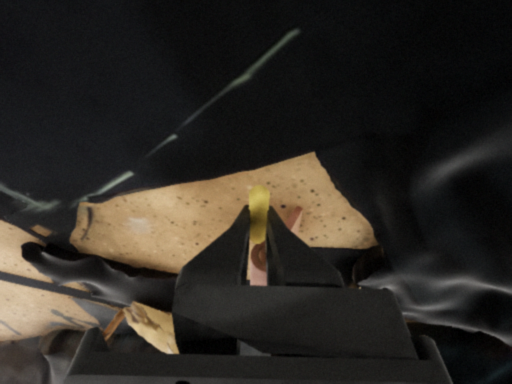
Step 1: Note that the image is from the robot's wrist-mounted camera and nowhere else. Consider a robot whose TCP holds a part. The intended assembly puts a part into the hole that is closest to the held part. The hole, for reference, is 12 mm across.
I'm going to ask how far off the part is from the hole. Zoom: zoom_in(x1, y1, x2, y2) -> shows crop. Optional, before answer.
zoom_in(220, 190, 330, 300)
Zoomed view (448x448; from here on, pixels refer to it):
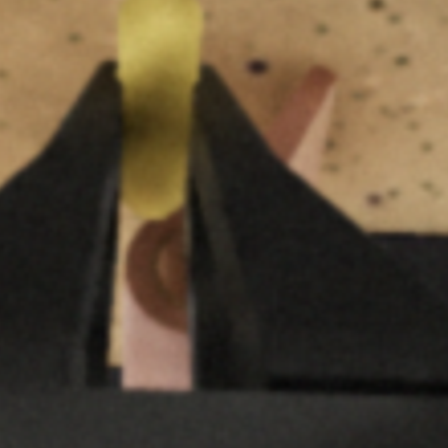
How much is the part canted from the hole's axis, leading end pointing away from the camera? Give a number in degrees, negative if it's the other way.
-5.7
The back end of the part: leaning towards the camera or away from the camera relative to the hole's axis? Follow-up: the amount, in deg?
Away, 5.7°
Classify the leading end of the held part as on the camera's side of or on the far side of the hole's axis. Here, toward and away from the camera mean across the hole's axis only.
Far side
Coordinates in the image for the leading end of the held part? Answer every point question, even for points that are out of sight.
[152, 202]
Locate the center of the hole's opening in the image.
[200, 267]
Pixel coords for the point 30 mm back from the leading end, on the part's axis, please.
[159, 51]
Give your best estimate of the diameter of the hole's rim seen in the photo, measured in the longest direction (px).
85 px
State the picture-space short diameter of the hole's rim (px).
73 px
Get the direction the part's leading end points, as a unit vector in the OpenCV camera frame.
[-0.03, 0.73, 0.68]
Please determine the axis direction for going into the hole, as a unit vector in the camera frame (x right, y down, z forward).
[-0.02, 0.66, 0.75]
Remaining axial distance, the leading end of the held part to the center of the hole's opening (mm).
9 mm
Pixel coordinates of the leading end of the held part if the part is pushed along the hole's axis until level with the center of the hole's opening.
[151, 236]
